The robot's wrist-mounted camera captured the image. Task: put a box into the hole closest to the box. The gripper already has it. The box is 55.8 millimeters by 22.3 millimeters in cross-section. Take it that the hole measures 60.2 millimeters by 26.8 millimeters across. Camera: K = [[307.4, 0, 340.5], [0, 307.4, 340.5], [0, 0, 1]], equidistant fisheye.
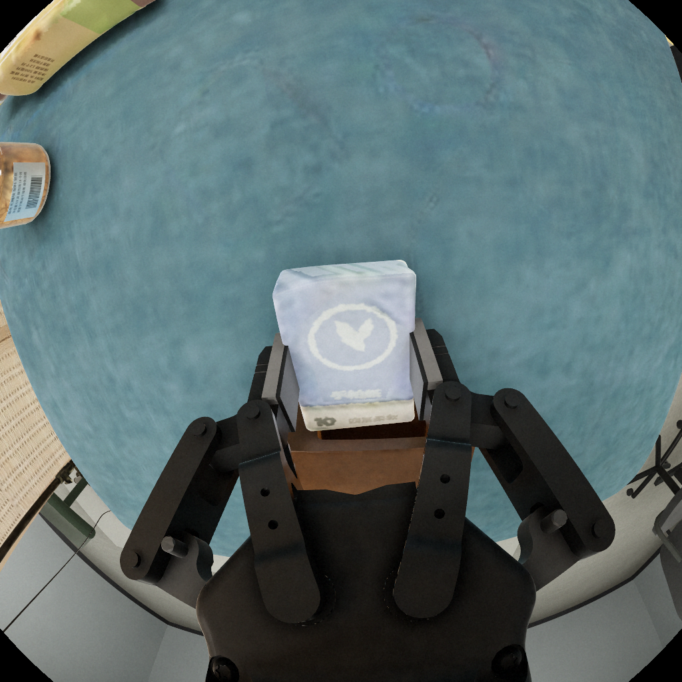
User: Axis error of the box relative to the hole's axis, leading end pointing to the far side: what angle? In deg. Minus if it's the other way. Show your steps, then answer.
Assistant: If it were straight, the box would be seen about 54° from end-on
It's seen about 45° from end-on
Its tail end leans 54 - 45 = 9° to the near side, so its leading end points to the far side
Answer: 9
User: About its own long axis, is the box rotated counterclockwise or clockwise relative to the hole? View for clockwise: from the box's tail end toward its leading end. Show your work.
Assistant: Across its leading end, its midline runs from (306, 418) to (410, 408)
Matched to the hole, that would run from (306, 416) to (410, 410)
So it's rolled about 2° counterclockwise
Answer: counterclockwise
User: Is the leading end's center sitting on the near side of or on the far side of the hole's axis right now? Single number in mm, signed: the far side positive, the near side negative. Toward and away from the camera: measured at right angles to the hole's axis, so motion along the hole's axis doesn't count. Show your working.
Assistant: Leading end at (358, 414), hole at (374, 422)
Gap along the axis ≈ 3.9 mm
Pushed straight in, it lands at (358, 420)
Its miss has a component of 2.6 px to the far side
Scale that way ≈ 1.18 px/mm
Offset = 2.6 / 1.18 = 2.2 mm
Answer: 2.2
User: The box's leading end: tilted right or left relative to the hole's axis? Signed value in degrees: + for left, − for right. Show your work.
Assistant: Leading end at (358, 414)
50 mm back along its center line: (348, 327)
If it were straight, that would be at (353, 320)
The difference has a component of 5.3 px left
At about 2.35 px/mm, that's 5.3 / 2.35 = 2.3 mm
Its tail end leans asin(2.3 / 50) = 3° that way, so its leading end points right
Answer: -3
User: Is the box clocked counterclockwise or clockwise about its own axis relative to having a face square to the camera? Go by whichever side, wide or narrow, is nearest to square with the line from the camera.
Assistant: clockwise
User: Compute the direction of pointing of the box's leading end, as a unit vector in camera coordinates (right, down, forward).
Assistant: [0.12, 0.85, 0.51]
